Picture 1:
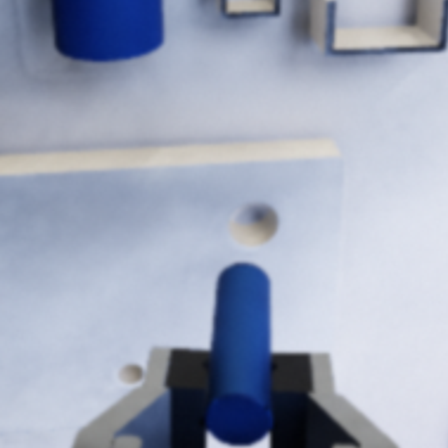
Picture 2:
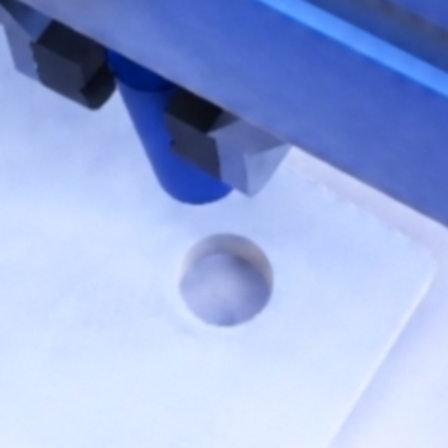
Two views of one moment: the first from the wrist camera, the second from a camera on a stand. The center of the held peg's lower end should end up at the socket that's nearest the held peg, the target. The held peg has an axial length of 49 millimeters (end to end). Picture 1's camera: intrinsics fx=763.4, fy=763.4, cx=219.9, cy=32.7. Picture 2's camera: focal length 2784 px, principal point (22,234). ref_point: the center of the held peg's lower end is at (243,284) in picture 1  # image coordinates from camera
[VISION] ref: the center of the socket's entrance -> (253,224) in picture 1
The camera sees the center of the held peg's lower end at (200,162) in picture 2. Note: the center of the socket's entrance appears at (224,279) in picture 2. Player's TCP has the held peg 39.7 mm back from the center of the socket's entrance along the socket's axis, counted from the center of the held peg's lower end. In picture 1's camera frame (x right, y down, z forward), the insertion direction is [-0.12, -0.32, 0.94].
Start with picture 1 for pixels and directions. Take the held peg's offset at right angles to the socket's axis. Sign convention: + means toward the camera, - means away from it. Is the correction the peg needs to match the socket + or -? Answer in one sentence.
The correction is -.
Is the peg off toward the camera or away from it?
toward
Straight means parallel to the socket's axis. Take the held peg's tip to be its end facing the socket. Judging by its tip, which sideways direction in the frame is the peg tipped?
Right
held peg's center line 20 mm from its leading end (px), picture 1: (241,332)
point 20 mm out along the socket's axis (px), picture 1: (263,259)
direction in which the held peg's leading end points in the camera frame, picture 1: [0.05, -0.33, 0.94]
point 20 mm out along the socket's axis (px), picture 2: (226,250)
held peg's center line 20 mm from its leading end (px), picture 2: (182,116)
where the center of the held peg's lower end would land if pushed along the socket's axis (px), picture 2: (198,226)
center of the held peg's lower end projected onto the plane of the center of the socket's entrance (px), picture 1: (226,211)
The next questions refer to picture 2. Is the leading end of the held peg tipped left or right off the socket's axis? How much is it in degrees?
right, 9 deg
